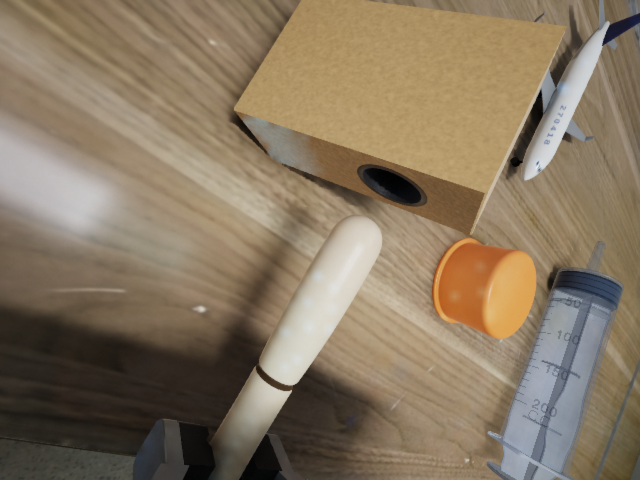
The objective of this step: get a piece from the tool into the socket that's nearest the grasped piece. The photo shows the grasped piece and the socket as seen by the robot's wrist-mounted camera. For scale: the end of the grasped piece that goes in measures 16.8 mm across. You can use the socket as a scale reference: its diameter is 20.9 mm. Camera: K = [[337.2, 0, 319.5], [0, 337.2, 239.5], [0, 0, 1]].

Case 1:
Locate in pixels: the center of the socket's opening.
(391, 186)
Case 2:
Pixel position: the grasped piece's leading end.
(369, 218)
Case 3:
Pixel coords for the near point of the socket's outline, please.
(397, 175)
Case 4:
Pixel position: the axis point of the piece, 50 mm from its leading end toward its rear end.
(285, 358)
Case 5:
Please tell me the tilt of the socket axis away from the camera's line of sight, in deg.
68.7 deg
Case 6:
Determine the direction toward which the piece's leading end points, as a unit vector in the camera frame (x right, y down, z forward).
[0.51, -0.86, -0.01]
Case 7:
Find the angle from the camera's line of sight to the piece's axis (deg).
83.0 deg
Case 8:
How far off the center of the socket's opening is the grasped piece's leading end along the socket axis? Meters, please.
0.0145 m
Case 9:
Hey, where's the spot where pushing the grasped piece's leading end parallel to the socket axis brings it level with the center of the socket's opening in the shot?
(390, 178)
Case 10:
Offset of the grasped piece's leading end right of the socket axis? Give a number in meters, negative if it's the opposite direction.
-0.0014
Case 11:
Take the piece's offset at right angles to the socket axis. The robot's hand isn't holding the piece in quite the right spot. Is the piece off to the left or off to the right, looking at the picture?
It's off to the left.
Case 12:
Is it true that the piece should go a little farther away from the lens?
Yes
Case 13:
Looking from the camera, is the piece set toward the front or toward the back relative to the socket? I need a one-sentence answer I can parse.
It is set toward the front.
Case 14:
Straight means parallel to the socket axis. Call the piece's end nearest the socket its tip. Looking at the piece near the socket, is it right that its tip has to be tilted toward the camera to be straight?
No
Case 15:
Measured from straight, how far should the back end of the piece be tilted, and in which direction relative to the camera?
8.0°, toward the camera
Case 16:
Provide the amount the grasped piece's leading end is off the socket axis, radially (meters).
0.0058 m
